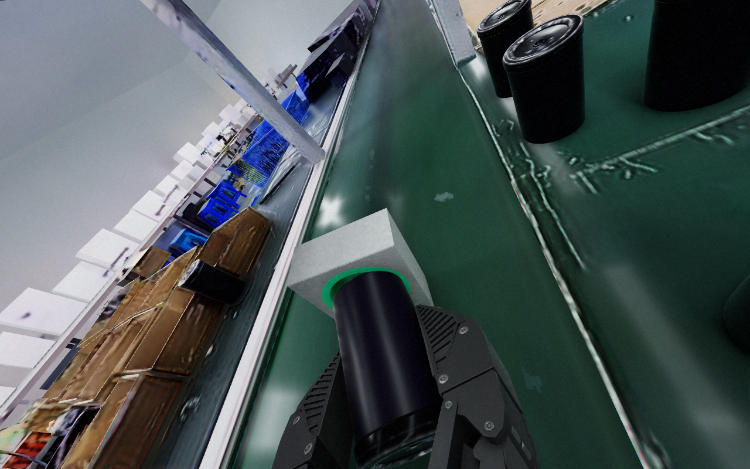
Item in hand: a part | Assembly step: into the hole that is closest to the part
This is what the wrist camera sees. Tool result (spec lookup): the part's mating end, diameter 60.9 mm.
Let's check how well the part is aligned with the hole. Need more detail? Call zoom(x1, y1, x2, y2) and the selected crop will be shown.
zoom(180, 159, 490, 469)
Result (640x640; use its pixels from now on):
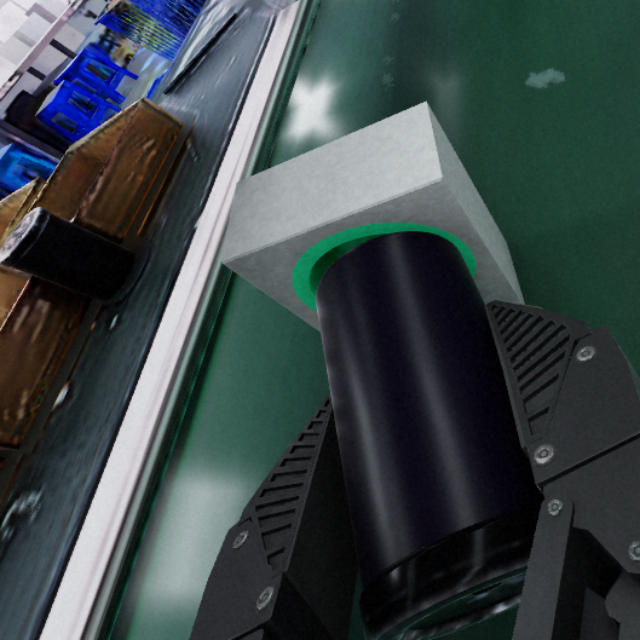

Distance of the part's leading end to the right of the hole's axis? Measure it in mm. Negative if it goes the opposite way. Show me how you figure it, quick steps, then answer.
Leading end at (391, 283), hole at (385, 279)
Gap along the axis ≈ 7.5 mm
Pushed straight in, it lands at (390, 267)
Its miss has a component of 5.8 px to the right
Scale that way ≈ 2.39 px/mm
Offset = 5.8 / 2.39 = 2.4 mm
So: 2.4

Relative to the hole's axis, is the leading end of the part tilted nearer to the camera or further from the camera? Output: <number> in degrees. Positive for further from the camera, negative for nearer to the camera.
5

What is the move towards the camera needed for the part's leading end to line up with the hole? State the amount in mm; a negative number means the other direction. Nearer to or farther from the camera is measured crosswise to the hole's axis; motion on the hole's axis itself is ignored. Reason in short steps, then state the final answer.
Leading end at (391, 283), hole at (385, 279)
Gap along the axis ≈ 7.5 mm
Pushed straight in, it lands at (390, 267)
Its miss has a component of 10.9 px nearer to the camera
Scale that way ≈ 1.3 px/mm
Offset = 10.9 / 1.3 = 8.4 mm
So: -8.4

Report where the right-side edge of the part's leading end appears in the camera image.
(462, 265)

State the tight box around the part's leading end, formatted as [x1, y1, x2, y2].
[315, 230, 462, 329]

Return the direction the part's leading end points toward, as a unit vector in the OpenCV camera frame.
[-0.27, -0.61, 0.75]

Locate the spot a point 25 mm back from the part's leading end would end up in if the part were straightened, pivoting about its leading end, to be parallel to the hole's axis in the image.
(397, 344)
